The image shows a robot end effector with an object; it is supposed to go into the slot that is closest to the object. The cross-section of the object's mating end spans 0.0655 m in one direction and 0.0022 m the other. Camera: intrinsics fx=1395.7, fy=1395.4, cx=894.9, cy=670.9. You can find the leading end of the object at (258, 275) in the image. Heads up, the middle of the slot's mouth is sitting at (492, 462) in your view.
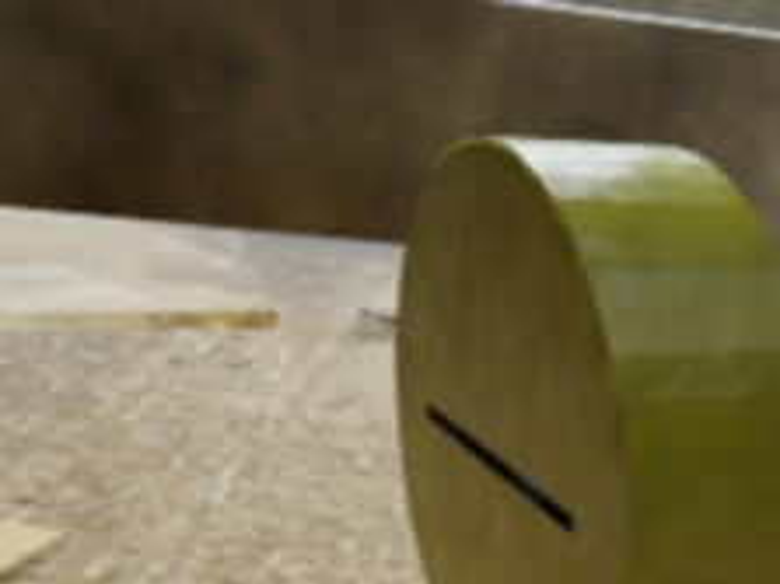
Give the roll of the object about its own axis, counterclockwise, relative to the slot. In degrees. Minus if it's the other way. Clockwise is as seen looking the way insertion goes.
1
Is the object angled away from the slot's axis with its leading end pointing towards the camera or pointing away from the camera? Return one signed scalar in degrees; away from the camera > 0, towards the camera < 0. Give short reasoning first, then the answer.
If it were straight, the object would be seen about 78° from end-on
It's seen about 86° from end-on
Its back end leans 86 - 78 = 8° away from the camera, so its leading end points towards the camera
Final answer: -8
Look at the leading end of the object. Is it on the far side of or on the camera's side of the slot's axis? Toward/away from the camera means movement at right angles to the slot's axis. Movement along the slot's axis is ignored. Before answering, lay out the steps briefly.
Leading end at (258, 275), slot at (492, 462)
Gap along the axis ≈ 36.9 mm
Pushed straight in, it lands at (505, 275)
Its miss has a component of 31.4 px towards the camera
Scale that way ≈ 2.19 px/mm
Offset = 31.4 / 2.19 = 14.3 mm
Final answer: camera's side
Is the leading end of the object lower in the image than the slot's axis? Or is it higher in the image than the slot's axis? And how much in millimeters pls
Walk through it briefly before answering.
Leading end at (258, 275), slot at (492, 462)
Gap along the axis ≈ 36.9 mm
Pushed straight in, it lands at (505, 275)
Its miss has a component of 185.9 px up in the image
Scale that way ≈ 6.19 px/mm
Offset = 185.9 / 6.19 = 30.0 mm
Final answer: 30.0 mm higher
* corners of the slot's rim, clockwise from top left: (427, 402), (572, 516), (572, 534), (427, 417)
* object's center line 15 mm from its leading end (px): (141, 272)
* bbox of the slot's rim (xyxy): [427, 402, 572, 534]
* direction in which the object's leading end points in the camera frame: [0.88, -0.10, 0.46]
